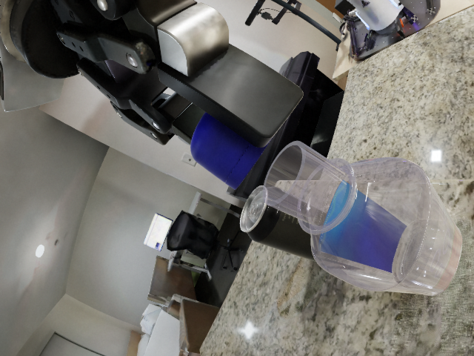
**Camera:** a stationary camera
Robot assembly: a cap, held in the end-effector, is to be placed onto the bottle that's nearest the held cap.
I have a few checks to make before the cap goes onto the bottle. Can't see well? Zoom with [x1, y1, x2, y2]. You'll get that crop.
[180, 60, 370, 250]
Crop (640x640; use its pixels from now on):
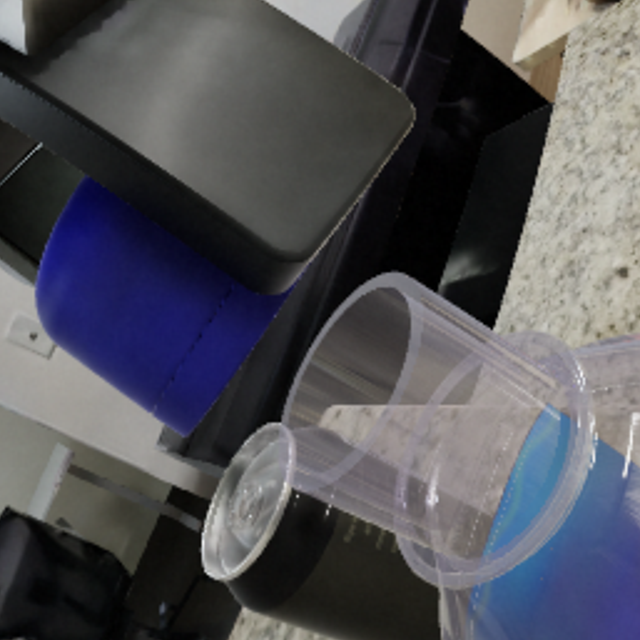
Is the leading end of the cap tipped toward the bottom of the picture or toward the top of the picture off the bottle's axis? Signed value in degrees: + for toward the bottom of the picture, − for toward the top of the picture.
6
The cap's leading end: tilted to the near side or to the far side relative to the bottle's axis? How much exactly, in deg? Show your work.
If it were straight, the cap would be seen about 73° from end-on
It's seen about 88° from end-on
Its tail end leans 88 - 73 = 15° to the far side, so its leading end points to the near side
So: 15° to the near side
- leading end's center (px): (270, 311)
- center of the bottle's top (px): (343, 378)
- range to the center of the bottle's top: 7.4 cm
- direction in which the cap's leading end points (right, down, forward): [0.83, 0.56, 0.01]
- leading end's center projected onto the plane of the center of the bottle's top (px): (350, 355)
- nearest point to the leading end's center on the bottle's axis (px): (261, 334)
